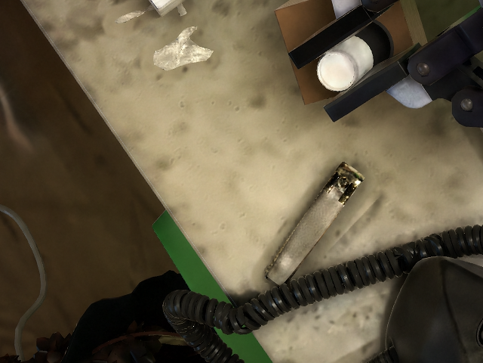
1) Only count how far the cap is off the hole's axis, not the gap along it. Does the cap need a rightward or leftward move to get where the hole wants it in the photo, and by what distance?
Rightward, 4 mm

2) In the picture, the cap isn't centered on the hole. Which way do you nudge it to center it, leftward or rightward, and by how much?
Rightward, 4 mm

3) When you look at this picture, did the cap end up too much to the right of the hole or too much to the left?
left

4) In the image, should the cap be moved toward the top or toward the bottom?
Top

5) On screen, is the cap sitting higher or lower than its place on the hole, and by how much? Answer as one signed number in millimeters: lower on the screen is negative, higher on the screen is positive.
-3 mm
